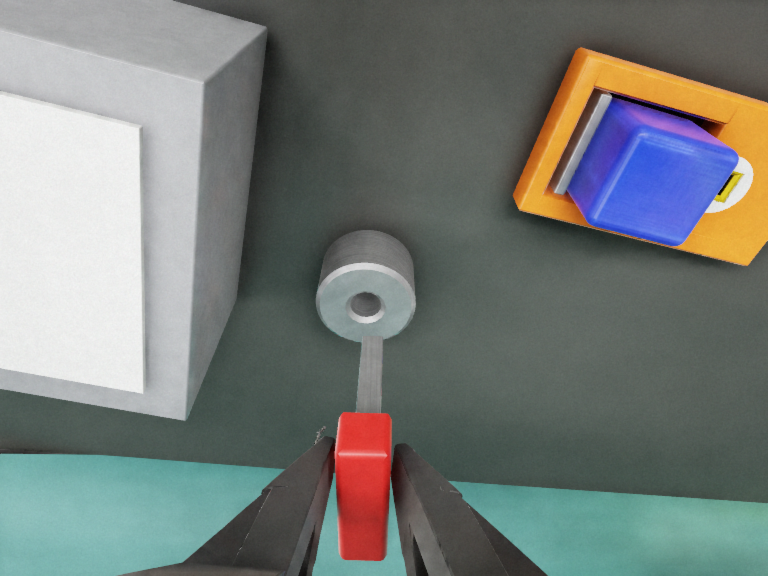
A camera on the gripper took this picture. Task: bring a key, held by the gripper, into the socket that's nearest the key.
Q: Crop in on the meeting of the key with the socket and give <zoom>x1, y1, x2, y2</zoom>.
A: <zoom>280, 240, 470, 430</zoom>
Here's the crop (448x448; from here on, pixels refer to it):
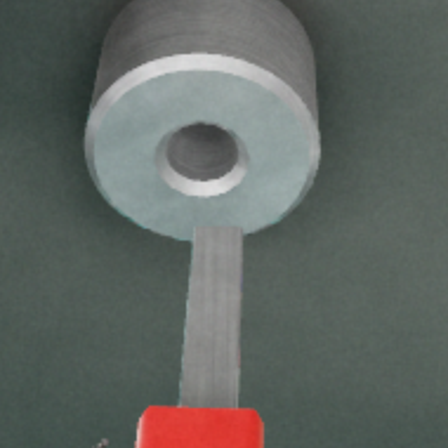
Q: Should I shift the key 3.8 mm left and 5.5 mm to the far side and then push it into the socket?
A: No. Tilt the key's tail end 4 degrees to the far side, pivoting on its leading end. Then make that move, and slide it straight in.
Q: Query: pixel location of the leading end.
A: [218, 243]
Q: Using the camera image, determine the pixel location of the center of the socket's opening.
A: [201, 159]
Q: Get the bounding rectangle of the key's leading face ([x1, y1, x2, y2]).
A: [194, 223, 243, 263]
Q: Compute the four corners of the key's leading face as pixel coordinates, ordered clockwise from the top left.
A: [194, 223], [243, 224], [242, 263], [194, 262]
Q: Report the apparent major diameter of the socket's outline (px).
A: 89 px
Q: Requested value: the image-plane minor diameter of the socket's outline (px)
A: 70 px
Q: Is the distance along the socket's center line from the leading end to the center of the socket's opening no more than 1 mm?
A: No
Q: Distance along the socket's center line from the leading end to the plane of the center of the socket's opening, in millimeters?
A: 29.3 mm
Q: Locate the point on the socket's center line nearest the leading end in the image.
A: [194, 266]
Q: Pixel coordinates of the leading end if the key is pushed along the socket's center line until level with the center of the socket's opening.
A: [223, 136]
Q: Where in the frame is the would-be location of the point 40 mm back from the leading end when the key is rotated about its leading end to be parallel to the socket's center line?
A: [209, 437]
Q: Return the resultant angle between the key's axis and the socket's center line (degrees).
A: 4 degrees
